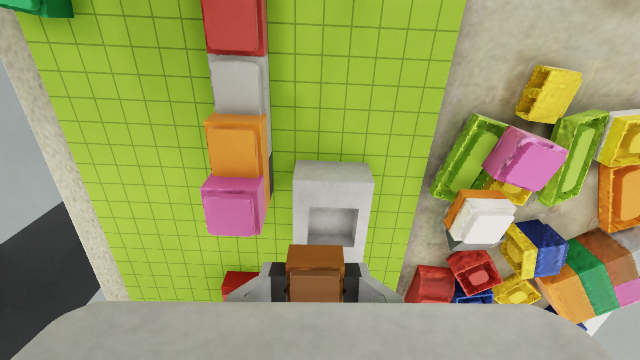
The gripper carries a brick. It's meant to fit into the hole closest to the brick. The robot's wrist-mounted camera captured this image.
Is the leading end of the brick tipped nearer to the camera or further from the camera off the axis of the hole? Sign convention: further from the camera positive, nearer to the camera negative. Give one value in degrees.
5
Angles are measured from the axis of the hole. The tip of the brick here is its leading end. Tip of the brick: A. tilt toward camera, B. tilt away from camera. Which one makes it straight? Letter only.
A
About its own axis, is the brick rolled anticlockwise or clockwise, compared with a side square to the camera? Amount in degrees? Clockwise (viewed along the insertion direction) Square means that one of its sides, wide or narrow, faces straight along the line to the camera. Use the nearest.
anticlockwise, 1 degree
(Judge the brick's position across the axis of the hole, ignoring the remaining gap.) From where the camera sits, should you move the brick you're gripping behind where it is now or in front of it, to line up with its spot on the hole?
In front
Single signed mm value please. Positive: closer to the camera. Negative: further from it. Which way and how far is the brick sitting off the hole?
-6
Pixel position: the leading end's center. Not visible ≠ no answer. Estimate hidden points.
(315, 265)
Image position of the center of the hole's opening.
(331, 227)
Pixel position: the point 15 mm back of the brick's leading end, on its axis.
(314, 283)
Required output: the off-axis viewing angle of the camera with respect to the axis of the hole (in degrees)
38 degrees
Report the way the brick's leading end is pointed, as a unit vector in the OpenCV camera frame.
[0.01, -0.41, 0.91]
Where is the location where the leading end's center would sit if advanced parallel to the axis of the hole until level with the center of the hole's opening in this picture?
(316, 234)
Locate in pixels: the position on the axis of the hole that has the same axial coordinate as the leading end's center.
(333, 258)
